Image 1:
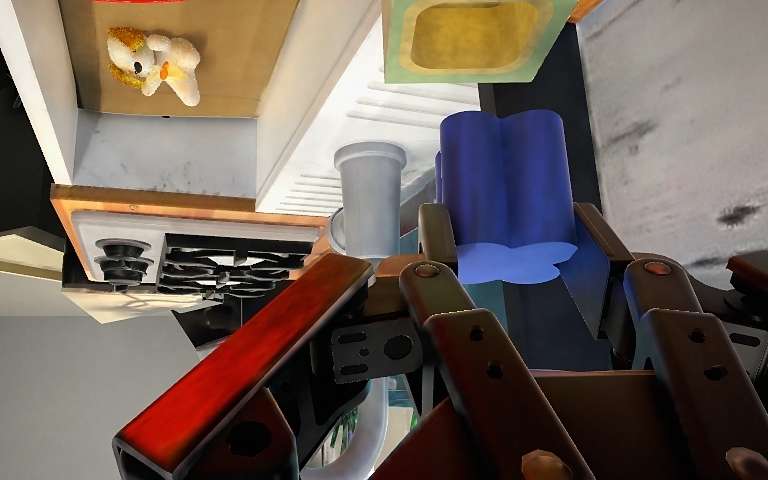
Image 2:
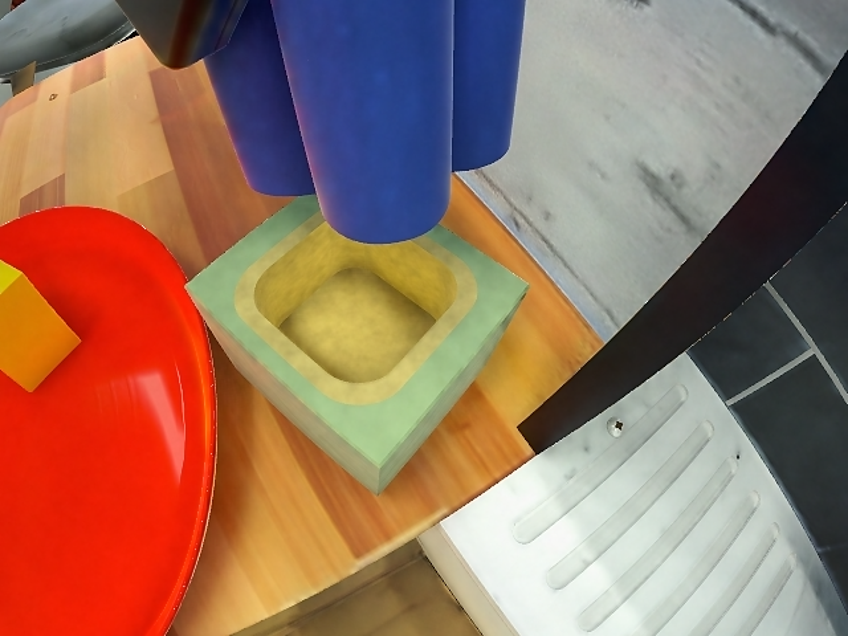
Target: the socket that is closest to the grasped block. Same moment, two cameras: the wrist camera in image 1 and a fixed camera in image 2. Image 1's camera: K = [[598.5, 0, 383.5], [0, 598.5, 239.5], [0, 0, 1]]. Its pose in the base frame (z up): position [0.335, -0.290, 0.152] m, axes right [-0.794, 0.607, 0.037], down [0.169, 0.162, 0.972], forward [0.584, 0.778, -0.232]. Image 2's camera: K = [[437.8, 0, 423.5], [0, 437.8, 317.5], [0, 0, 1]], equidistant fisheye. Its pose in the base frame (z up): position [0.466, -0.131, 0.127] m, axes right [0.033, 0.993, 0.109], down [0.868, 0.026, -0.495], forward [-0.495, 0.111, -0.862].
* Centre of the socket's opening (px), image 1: (471,38)
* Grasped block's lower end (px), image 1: (495,142)
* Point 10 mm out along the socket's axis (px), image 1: (473,67)
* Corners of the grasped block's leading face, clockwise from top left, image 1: (441,109), (569,108), (539,170), (433,170)
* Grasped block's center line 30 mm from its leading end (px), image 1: (502,234)
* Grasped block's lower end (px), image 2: (377,149)
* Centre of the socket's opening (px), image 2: (355,286)
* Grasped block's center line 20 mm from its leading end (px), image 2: (363,34)
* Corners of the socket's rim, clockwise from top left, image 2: (237,292), (351,201), (472,282), (362,402)
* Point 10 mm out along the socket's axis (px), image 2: (354,259)
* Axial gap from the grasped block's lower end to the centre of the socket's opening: 35.0 mm
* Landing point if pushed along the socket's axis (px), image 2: (373,274)
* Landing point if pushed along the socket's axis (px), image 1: (486,39)

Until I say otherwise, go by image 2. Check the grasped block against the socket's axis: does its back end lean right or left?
Left

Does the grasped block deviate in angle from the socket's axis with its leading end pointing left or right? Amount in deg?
Right, 7.5°

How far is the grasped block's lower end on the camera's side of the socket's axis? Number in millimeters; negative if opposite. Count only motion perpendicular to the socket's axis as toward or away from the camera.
-3.1

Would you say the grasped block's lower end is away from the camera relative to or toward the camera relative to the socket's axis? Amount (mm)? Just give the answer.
Away, 3.1 mm

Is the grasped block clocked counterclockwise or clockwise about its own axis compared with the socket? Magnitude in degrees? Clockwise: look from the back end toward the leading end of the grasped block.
Counterclockwise, 3.0°

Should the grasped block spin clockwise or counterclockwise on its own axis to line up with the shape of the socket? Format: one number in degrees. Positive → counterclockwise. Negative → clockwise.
-3.0

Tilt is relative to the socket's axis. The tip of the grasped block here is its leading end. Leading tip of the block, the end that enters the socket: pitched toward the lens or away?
Toward the lens

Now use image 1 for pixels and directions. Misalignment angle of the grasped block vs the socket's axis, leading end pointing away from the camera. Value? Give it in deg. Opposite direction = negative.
8.3

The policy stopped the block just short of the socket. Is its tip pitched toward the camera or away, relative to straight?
Its tip is pitched away from the camera.
